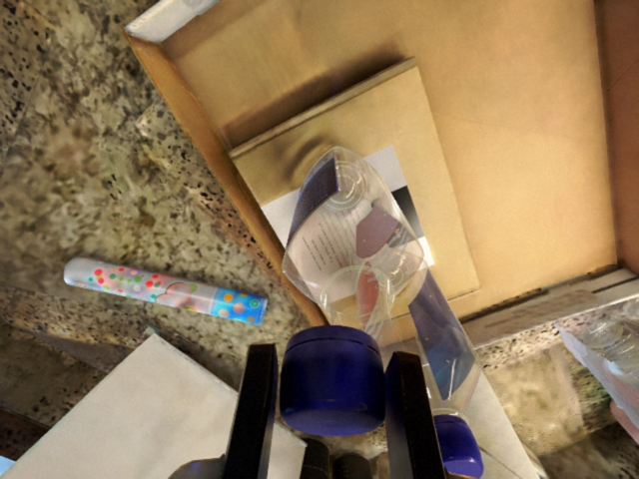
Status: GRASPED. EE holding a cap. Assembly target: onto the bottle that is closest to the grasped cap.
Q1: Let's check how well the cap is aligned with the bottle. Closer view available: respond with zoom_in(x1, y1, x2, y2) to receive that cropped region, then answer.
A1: zoom_in(210, 220, 430, 440)
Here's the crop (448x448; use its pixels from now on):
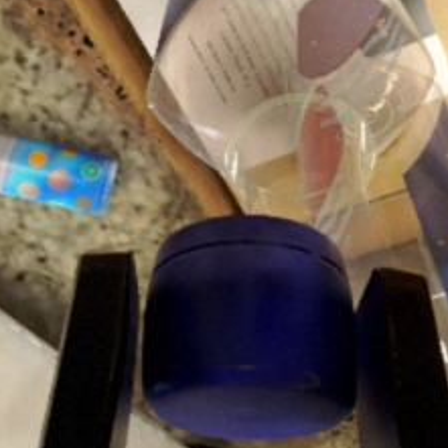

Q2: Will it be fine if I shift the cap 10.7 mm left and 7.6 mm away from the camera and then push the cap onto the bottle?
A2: Not yet. That move goes the wrong way. Swing the cap's rear end 3° right and 17° towards the camera, pivoting on its leading end. Move the cap 10.7 mm right and 7.6 mm away from the camera. Then guide it straight on.

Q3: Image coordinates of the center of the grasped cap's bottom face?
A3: (249, 260)

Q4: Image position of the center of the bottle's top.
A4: (308, 222)

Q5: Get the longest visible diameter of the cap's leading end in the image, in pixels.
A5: 189

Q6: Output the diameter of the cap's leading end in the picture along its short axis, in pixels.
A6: 89

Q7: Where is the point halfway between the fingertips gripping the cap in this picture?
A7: (254, 284)

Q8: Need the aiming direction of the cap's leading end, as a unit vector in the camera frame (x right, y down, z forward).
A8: [0.03, -0.70, 0.71]

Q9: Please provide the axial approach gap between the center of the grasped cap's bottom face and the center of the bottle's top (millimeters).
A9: 15.7

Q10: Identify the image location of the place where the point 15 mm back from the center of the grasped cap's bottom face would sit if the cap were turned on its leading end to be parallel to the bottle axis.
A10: (251, 344)

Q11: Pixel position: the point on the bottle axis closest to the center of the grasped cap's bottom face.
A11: (318, 290)

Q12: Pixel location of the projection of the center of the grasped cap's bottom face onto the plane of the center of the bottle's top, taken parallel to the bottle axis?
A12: (247, 194)
